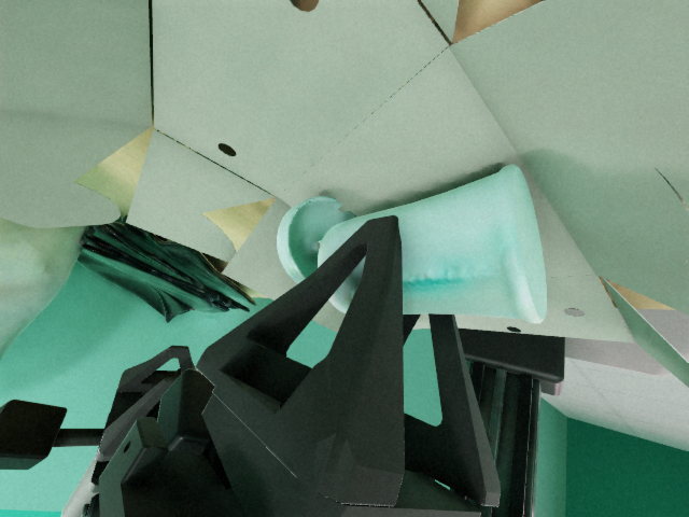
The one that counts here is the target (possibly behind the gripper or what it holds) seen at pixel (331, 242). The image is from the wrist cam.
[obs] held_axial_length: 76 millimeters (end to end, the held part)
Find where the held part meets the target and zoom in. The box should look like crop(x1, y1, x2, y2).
crop(220, 0, 610, 390)
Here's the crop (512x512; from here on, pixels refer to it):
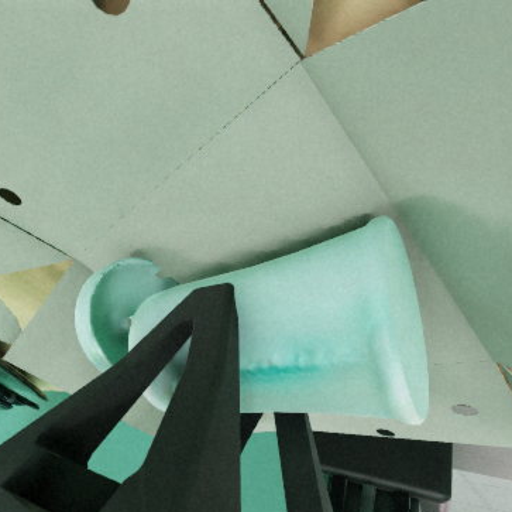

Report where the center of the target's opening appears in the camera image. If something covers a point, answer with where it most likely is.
(146, 317)

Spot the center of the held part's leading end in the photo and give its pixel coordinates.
(173, 351)

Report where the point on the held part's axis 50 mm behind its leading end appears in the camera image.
(301, 333)

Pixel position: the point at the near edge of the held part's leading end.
(130, 366)

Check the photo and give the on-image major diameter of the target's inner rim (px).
118 px

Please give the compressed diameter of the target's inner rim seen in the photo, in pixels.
97 px

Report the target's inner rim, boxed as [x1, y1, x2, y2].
[91, 260, 190, 376]

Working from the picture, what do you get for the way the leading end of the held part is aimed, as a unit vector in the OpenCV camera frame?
[-0.73, 0.13, 0.67]

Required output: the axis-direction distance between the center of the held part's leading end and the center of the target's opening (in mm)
9.8 mm

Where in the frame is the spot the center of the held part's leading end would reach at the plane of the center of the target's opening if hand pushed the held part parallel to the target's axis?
(159, 354)

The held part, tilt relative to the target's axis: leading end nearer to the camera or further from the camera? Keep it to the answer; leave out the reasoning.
Nearer

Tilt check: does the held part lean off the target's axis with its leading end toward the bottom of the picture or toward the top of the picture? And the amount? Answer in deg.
Up, 2°

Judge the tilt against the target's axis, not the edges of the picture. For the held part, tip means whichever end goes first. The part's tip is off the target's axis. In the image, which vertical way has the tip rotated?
Up

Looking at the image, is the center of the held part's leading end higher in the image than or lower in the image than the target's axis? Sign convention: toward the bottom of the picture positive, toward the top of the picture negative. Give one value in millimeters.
15.8

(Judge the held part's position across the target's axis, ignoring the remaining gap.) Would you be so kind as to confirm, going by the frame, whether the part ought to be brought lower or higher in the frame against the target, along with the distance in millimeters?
Higher, 15.8 mm

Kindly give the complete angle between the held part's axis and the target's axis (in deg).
12°
